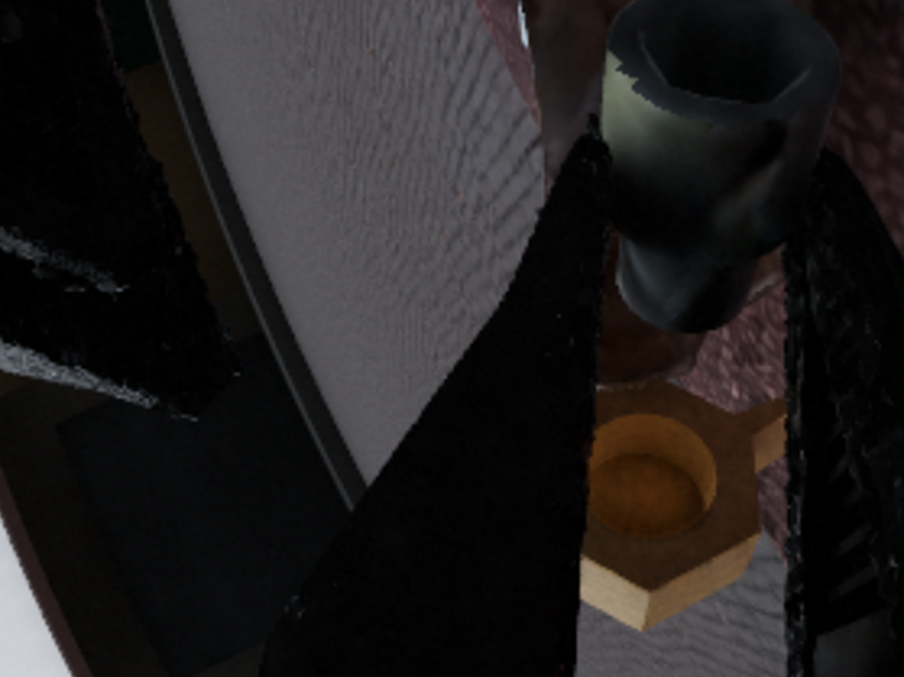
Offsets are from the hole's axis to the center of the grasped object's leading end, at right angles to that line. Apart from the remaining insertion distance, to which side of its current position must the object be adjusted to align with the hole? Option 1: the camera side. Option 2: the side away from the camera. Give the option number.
2
